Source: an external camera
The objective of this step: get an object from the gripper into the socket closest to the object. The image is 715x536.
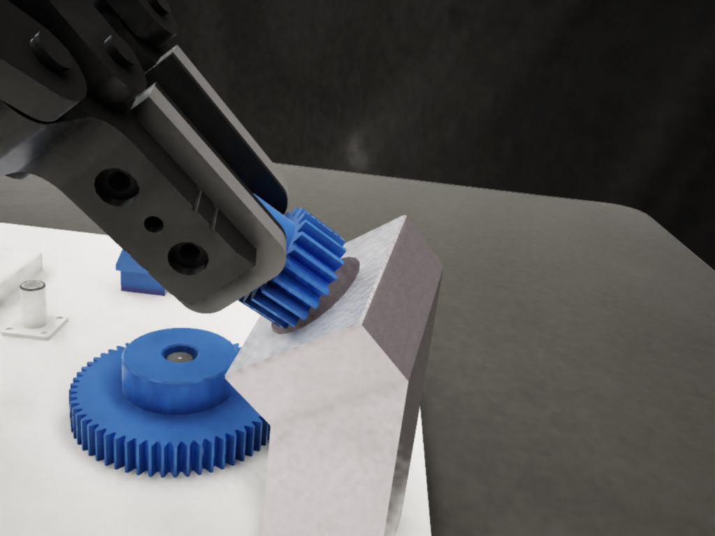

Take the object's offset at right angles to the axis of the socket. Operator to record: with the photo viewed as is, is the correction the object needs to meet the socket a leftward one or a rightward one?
Leftward
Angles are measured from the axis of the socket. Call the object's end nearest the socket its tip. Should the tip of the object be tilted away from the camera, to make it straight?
No
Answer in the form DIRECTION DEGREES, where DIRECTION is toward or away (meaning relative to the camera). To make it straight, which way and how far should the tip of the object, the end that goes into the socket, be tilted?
toward 3
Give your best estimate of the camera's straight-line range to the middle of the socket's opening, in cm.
14.7 cm
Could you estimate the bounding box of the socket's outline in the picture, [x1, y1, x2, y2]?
[271, 257, 359, 334]
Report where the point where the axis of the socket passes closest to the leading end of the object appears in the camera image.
(303, 280)
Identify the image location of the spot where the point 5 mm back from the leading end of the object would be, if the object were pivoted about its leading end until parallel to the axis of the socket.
(295, 263)
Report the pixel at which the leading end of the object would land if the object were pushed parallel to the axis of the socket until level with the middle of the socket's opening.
(322, 295)
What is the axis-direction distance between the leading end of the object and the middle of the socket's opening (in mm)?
4
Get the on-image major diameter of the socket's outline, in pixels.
110
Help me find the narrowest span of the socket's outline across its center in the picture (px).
38
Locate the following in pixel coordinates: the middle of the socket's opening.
(314, 294)
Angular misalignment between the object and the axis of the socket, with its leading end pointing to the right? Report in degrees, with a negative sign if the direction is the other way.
15
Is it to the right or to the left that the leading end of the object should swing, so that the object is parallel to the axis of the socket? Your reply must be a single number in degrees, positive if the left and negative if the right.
15
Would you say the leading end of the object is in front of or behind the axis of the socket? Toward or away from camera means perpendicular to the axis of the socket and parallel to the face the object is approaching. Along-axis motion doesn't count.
In front
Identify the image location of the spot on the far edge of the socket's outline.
(303, 280)
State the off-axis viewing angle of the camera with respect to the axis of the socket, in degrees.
70
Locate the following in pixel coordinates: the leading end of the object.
(310, 281)
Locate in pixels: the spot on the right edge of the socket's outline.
(357, 258)
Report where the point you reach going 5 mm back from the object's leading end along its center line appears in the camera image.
(291, 268)
